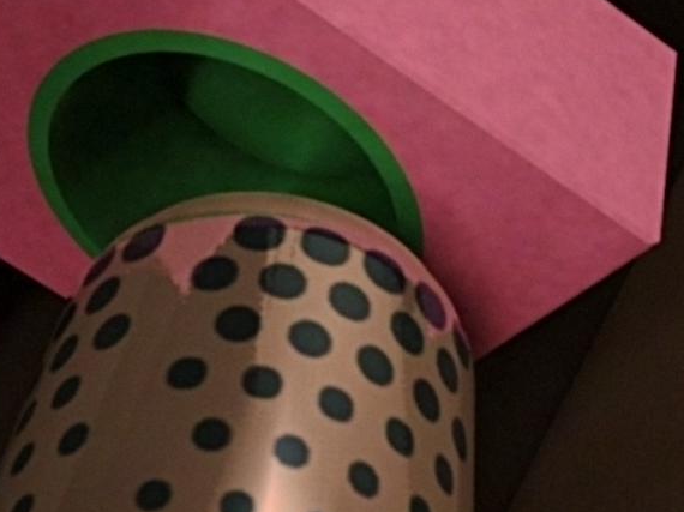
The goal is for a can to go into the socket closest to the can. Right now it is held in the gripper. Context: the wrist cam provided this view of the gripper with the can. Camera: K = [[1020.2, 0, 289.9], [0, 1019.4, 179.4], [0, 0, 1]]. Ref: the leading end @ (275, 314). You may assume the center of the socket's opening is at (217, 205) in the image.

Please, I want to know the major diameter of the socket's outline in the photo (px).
376
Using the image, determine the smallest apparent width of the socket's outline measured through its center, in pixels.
243
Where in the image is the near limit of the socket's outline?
(271, 77)
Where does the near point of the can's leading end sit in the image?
(335, 200)
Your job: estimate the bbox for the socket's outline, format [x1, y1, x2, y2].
[48, 51, 398, 328]
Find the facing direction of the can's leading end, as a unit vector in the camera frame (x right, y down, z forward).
[0.14, -0.66, 0.74]
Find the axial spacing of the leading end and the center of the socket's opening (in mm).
17.2
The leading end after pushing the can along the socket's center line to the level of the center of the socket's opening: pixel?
(313, 226)
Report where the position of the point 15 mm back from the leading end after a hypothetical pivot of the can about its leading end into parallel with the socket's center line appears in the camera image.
(237, 404)
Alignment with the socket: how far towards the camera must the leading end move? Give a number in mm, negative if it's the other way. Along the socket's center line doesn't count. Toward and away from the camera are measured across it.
-5.2
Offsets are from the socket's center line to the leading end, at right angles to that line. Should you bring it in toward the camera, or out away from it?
Out away from it
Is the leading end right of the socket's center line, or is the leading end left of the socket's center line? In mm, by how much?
14.2 mm right
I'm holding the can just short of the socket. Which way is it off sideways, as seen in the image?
Right.
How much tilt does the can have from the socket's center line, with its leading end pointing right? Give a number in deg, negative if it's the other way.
-9
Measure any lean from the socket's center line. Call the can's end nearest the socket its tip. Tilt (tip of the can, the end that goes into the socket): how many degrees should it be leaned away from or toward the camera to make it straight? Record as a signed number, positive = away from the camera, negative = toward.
-5°
